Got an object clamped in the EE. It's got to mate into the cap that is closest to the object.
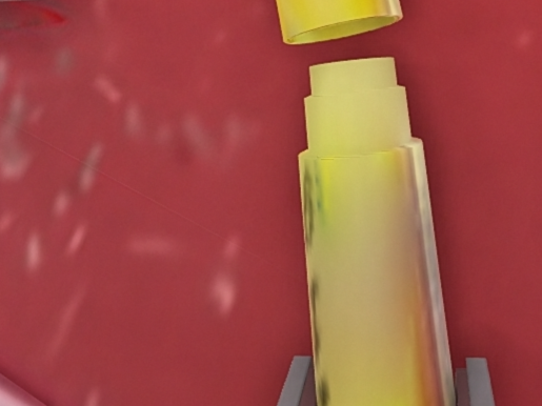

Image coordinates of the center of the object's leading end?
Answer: [351, 62]
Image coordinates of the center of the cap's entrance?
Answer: [344, 30]
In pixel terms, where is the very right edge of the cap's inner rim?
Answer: [395, 19]
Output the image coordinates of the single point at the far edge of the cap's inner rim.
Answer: [345, 36]
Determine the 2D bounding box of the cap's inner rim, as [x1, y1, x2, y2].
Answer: [291, 16, 394, 42]
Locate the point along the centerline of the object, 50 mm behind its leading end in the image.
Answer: [380, 339]
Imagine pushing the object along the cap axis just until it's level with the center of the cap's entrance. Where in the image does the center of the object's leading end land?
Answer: [345, 31]
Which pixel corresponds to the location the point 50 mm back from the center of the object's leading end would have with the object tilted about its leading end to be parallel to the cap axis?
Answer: [408, 334]
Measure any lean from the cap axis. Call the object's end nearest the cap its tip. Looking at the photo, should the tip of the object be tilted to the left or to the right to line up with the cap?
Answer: To the left.
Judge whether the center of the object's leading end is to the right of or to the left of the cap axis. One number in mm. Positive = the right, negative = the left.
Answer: 0.2
